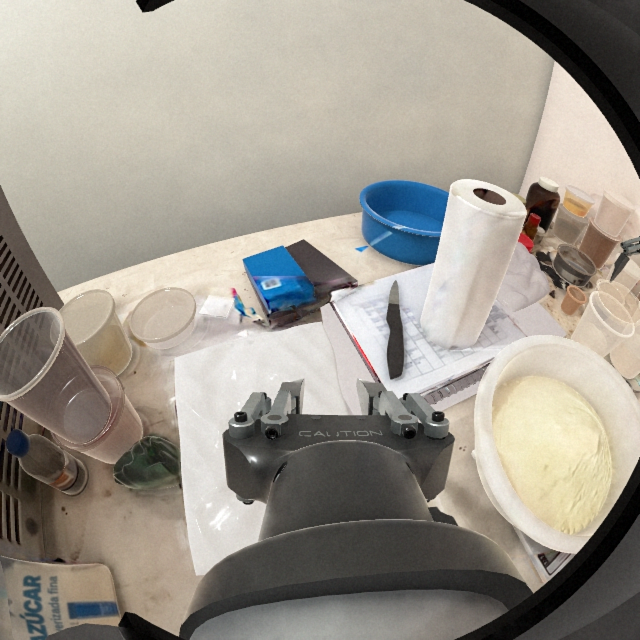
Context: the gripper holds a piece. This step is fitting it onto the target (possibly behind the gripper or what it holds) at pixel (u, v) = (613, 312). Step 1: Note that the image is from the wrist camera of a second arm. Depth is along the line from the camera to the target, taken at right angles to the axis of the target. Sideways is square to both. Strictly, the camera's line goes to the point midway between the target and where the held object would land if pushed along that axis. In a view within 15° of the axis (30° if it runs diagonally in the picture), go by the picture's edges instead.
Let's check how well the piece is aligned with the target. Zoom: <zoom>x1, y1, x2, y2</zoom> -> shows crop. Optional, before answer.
<zoom>540, 260, 640, 360</zoom>
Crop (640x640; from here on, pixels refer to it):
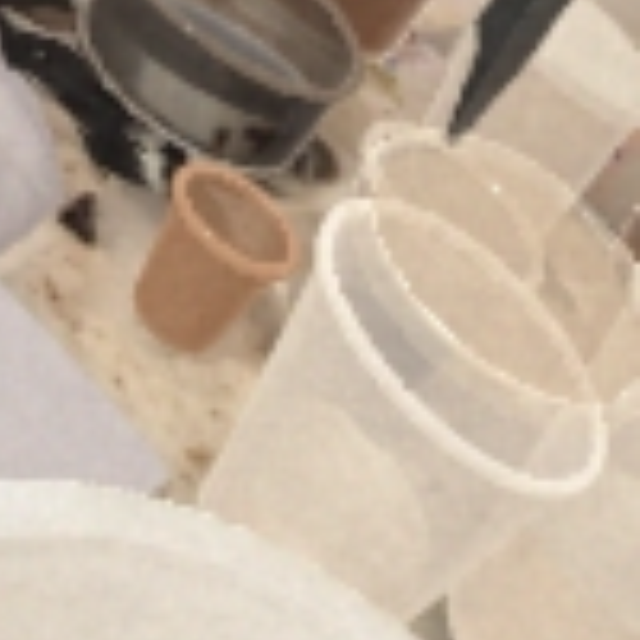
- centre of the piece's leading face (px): (505, 282)
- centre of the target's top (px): (470, 335)
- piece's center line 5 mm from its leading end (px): (512, 269)
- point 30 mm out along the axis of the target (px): (526, 257)
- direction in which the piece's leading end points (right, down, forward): [0.16, 0.66, 0.73]
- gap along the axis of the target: 20 mm
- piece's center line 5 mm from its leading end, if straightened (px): (514, 269)
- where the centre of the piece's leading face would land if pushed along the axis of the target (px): (467, 334)
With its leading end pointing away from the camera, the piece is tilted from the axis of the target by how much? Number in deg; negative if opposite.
8
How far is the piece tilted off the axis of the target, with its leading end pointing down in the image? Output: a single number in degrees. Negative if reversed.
4
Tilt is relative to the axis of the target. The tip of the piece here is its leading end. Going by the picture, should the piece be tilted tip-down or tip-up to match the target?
tip-up
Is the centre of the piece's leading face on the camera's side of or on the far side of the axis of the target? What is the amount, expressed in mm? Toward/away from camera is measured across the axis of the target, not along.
Unclear from this view: probably between 13 mm to the camera's side and 5 mm to the far side. A closer look or another angle would help.
